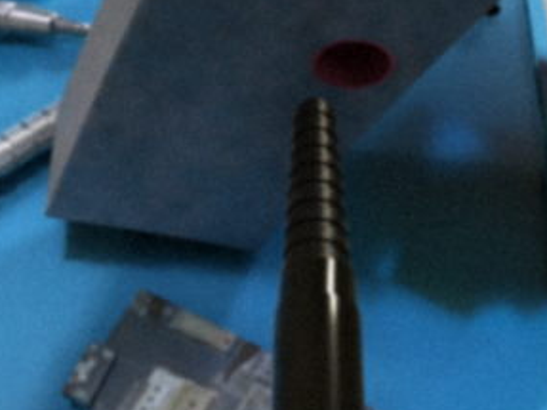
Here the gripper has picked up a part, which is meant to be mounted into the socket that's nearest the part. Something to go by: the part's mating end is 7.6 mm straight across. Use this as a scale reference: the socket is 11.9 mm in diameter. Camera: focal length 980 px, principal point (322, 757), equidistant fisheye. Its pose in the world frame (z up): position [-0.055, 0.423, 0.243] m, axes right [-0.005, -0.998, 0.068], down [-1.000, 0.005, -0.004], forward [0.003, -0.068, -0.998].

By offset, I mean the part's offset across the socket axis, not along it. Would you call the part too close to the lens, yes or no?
No
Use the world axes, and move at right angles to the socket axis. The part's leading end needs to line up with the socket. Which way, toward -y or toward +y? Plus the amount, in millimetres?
5.7 mm -y
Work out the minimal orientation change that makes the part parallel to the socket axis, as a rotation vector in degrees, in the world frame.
[0, -9, 0]
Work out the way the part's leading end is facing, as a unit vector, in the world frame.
[0.99, 0.00, -0.15]
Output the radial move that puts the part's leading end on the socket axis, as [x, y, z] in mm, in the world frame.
[0.0, -5.7, 4.2]
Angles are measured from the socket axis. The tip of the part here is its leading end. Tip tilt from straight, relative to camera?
9° away from the camera.
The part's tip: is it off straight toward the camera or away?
Away, by 9°.
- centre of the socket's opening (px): (352, 64)
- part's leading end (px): (314, 108)
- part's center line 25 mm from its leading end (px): (316, 221)
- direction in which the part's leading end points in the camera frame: [-0.01, -0.99, 0.15]
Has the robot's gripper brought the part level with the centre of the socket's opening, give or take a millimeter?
no
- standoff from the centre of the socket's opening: 6.4 mm
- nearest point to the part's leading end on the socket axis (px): (353, 94)
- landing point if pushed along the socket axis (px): (314, 79)
